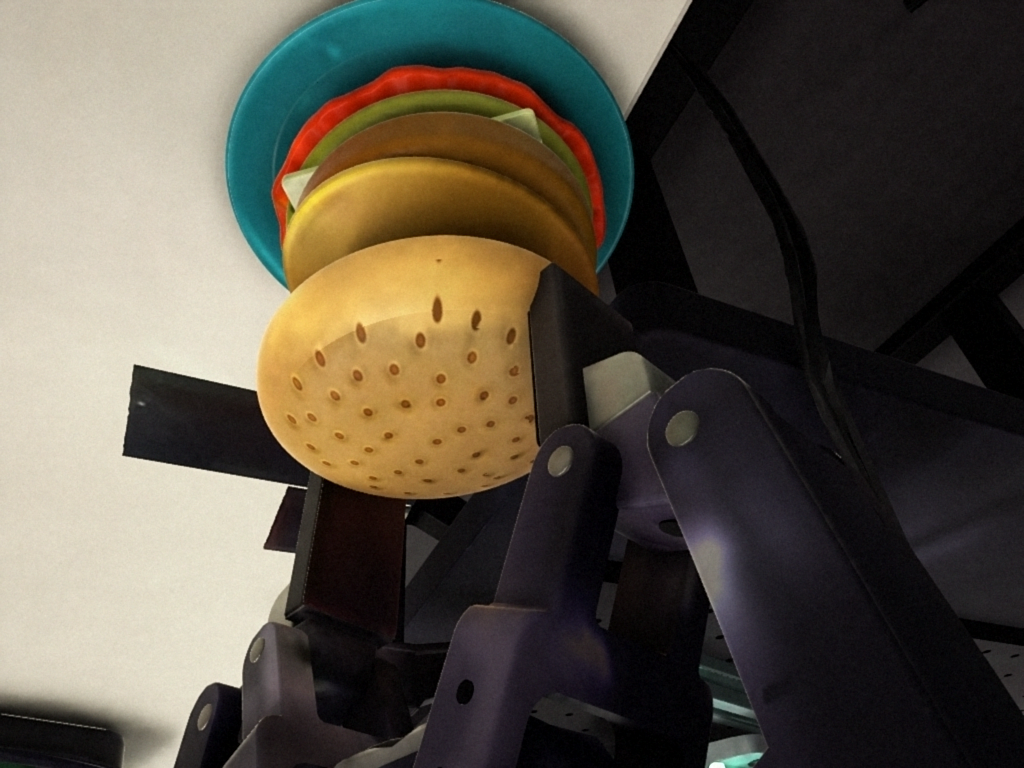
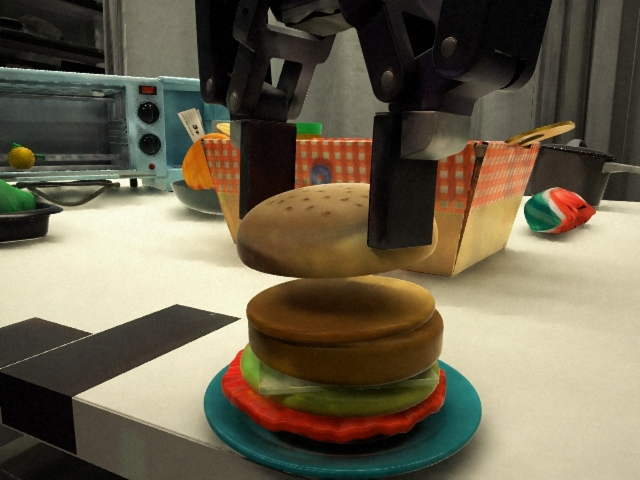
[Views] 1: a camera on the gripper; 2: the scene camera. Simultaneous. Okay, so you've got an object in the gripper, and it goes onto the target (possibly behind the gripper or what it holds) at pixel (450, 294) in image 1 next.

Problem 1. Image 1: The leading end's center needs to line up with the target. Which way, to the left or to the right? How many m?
right, 0.0033 m
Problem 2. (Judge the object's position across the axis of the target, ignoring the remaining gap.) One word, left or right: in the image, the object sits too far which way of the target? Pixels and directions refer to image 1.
left
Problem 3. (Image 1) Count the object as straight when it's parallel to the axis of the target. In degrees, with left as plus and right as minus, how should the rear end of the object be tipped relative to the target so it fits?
+4°
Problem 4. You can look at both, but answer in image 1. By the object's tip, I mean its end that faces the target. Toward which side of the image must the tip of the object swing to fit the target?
Right
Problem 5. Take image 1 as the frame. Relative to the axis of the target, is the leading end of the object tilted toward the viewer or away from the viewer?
toward
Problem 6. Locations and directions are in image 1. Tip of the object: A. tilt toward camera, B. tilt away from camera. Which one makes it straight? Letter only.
B
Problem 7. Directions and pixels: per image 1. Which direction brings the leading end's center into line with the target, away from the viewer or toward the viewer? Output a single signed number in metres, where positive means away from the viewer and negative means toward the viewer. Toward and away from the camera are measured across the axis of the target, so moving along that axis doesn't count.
-0.0033
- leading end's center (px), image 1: [435, 360]
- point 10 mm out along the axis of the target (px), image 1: [450, 326]
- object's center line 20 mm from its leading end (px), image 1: [444, 441]
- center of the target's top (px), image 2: [344, 297]
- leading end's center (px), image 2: [337, 248]
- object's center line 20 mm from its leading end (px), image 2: [333, 192]
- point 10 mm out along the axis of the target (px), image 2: [345, 269]
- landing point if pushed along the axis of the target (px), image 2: [336, 294]
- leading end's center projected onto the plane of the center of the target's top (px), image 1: [434, 306]
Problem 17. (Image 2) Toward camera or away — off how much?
3.6 mm away from the camera.
